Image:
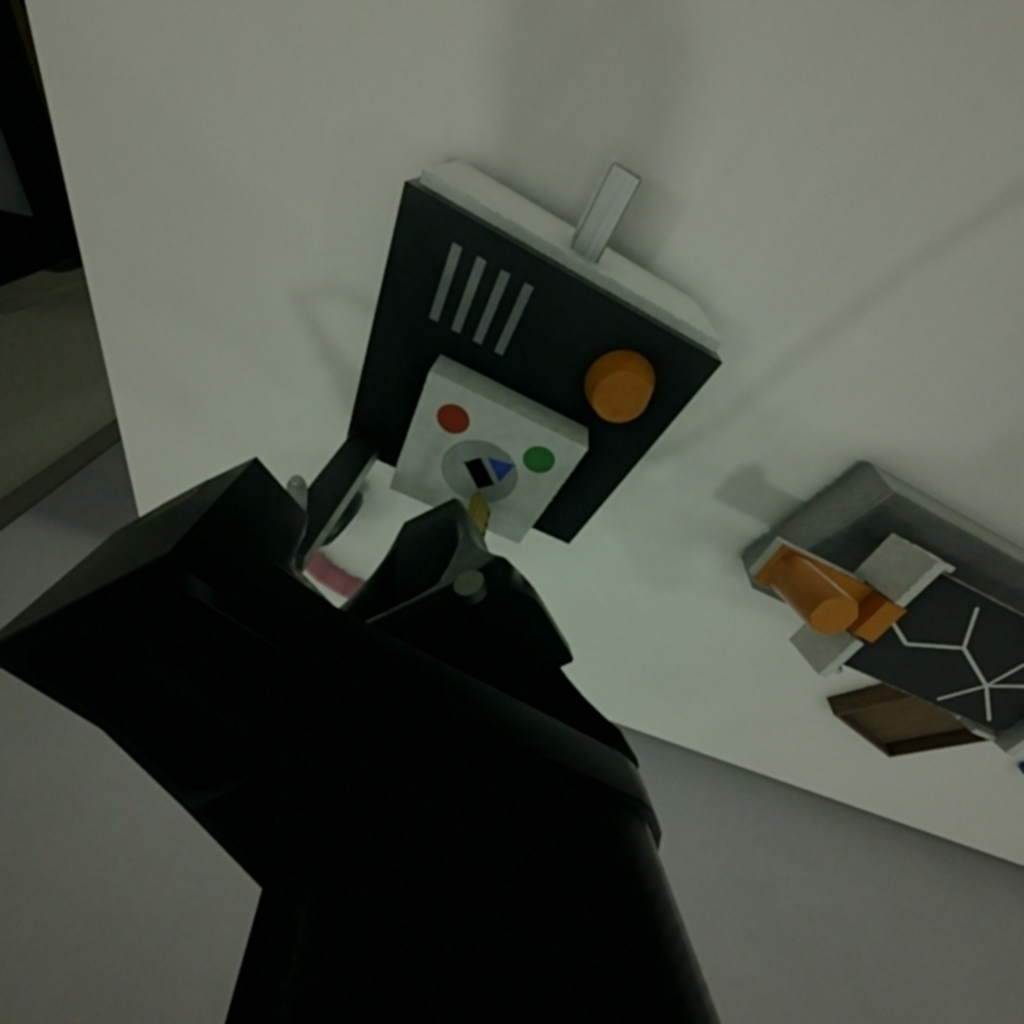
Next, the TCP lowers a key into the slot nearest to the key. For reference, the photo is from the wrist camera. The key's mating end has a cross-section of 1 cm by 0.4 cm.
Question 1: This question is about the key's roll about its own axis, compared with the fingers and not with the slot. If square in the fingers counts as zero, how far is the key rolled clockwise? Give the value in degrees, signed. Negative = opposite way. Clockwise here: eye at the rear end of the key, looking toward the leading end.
+1
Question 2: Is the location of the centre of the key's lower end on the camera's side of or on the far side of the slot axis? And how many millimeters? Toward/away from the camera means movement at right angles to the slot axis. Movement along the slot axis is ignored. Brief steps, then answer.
Leading end at (482, 498), slot at (479, 473)
Gap along the axis ≈ 2.6 mm
Pushed straight in, it lands at (483, 494)
Its miss has a component of 19.1 px away from the camera
Scale that way ≈ 1.97 px/mm
Offset = 19.1 / 1.97 = 9.7 mm
So: far side, 9.7 mm
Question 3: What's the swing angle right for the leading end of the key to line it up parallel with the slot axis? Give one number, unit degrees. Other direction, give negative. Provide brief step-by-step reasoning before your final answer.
Leading end at (482, 498)
10 mm back along its center line: (478, 515)
If it were straight, that would be at (477, 515)
The difference has a component of 0.5 px right
At about 2.65 px/mm, that's 0.5 / 2.65 = 0.2 mm
Its rear end leans asin(0.2 / 10) = 1° that way, so its leading end points left
So: +1
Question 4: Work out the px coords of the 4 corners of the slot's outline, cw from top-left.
(465, 462), (480, 459), (492, 483), (478, 487)
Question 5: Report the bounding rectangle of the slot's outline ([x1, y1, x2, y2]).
[465, 459, 492, 487]
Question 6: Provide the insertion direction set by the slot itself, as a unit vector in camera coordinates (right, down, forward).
[0.14, -0.66, 0.74]
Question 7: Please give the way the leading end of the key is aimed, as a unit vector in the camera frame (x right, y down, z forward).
[0.11, -0.64, 0.76]
